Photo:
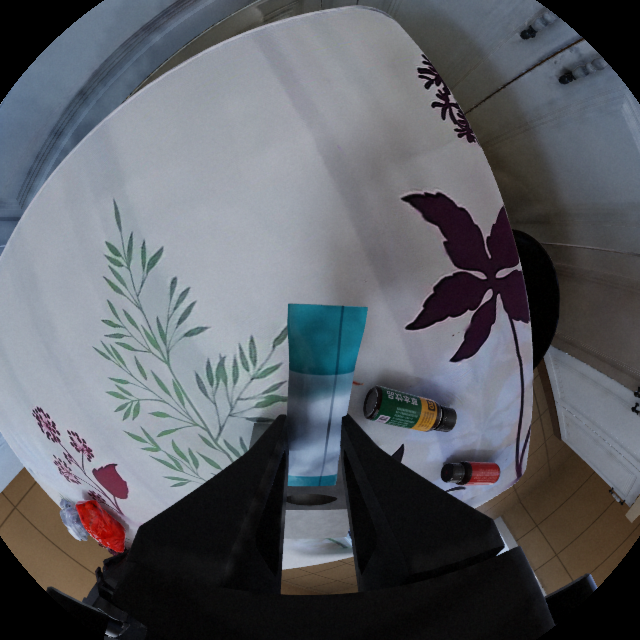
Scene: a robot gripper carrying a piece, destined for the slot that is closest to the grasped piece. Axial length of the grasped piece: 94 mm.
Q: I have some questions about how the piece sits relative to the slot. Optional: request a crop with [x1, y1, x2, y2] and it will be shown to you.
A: [180, 350, 420, 590]
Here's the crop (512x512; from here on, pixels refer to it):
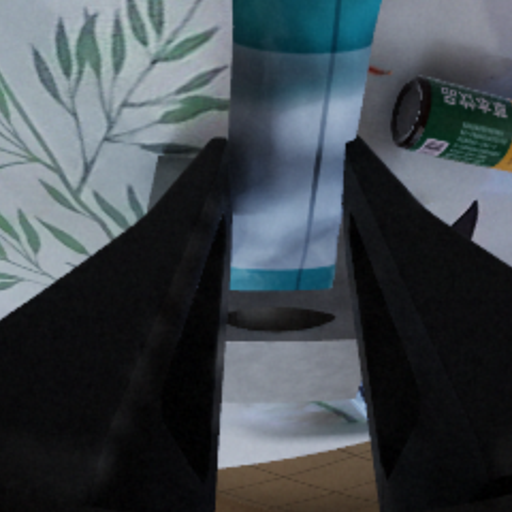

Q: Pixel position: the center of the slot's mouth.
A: [276, 319]

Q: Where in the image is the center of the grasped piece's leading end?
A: [277, 289]

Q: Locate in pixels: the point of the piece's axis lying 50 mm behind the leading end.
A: [294, 136]

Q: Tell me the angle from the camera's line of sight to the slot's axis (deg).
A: 36°

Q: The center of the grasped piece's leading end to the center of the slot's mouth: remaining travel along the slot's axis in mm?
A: 17 mm

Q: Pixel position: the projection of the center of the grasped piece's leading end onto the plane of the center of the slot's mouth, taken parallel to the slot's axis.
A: [273, 327]

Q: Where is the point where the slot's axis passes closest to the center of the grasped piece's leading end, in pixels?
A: [280, 280]

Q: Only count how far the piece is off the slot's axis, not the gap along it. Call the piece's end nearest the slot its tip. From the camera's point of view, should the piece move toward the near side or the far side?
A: Toward the far side.

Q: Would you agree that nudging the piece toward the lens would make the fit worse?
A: Yes

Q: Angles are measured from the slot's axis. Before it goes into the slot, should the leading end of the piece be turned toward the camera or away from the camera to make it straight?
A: toward
